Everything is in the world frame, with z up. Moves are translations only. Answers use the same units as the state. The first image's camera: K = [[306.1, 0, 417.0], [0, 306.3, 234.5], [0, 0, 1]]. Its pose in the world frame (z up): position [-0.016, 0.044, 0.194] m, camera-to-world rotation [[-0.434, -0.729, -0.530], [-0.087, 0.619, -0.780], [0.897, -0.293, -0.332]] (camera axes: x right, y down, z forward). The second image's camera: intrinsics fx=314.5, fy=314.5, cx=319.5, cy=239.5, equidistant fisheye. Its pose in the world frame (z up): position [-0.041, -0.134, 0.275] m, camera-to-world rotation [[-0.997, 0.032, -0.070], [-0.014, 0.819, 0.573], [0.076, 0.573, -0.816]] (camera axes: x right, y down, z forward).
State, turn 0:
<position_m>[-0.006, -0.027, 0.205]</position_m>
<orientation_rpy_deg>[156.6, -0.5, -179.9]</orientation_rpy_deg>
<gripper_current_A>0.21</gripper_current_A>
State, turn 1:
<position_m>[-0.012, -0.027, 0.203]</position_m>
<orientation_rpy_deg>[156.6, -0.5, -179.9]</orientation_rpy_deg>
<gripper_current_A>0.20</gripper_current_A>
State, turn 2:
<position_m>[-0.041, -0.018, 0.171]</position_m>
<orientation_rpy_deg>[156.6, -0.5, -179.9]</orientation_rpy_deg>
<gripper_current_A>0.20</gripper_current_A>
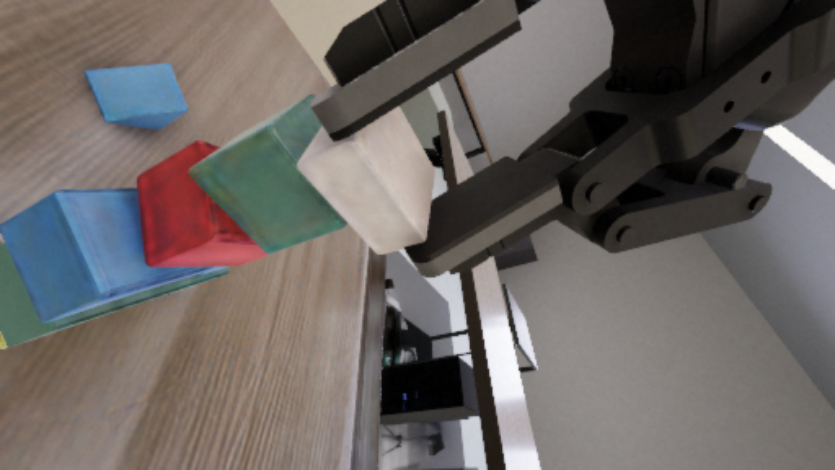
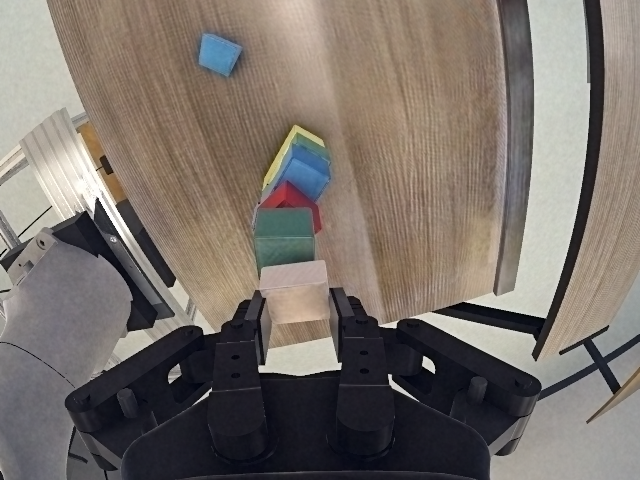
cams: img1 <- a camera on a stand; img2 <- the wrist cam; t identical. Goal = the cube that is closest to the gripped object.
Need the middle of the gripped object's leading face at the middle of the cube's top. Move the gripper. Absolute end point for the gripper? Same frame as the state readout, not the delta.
[-0.035, -0.026, 0.164]
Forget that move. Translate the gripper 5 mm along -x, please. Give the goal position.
[-0.046, -0.018, 0.171]
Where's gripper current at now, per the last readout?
0.20 A
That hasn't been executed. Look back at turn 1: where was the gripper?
[-0.012, -0.027, 0.203]
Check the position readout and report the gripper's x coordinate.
-0.041 m
